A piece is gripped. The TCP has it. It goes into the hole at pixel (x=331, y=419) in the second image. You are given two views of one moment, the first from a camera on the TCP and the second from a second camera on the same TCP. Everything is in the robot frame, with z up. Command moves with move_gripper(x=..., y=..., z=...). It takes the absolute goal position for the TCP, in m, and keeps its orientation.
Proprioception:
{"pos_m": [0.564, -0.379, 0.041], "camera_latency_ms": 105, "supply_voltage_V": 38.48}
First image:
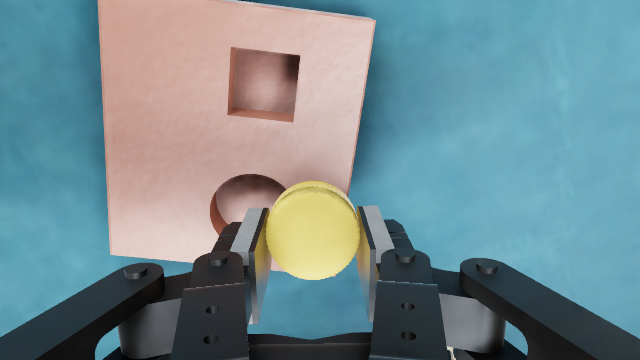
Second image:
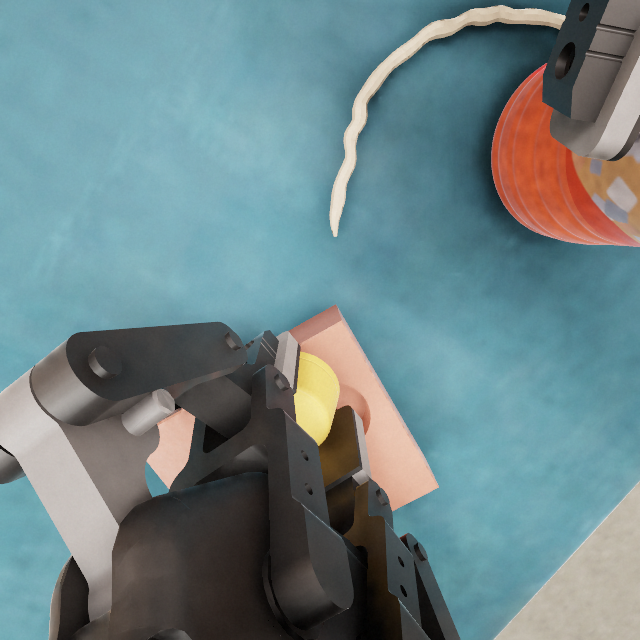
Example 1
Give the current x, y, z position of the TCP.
[0.564, -0.379, 0.041]

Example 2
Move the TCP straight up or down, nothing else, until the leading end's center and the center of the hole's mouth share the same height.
move_gripper(x=0.564, y=-0.379, z=0.034)

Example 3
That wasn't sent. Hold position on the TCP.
move_gripper(x=0.564, y=-0.379, z=0.041)
